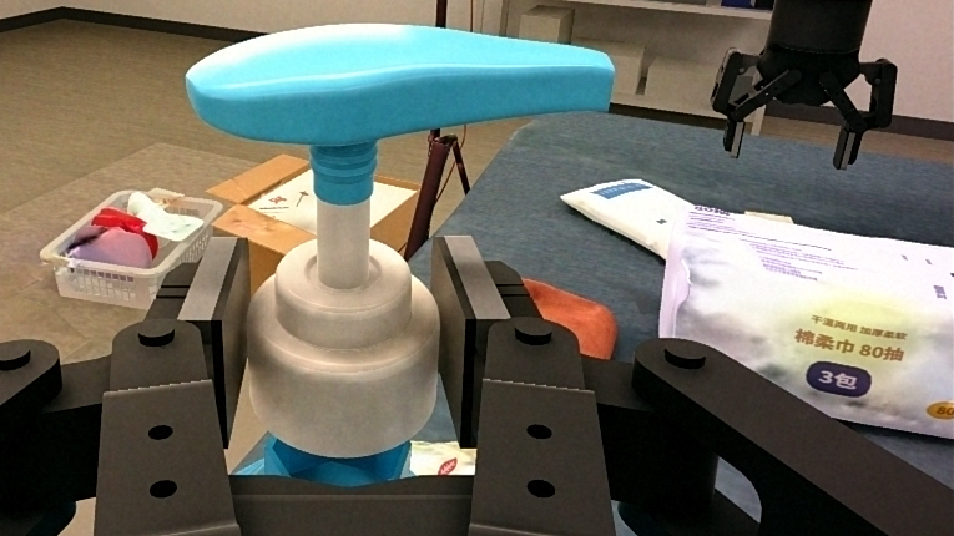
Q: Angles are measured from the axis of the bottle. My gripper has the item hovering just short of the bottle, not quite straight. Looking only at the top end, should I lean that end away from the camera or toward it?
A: Away from the camera.
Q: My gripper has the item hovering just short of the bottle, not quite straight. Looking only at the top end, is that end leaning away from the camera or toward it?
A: Toward the camera.
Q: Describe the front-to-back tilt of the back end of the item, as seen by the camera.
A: Leaning toward the camera
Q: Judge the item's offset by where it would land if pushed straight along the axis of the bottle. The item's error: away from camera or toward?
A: Toward the camera.
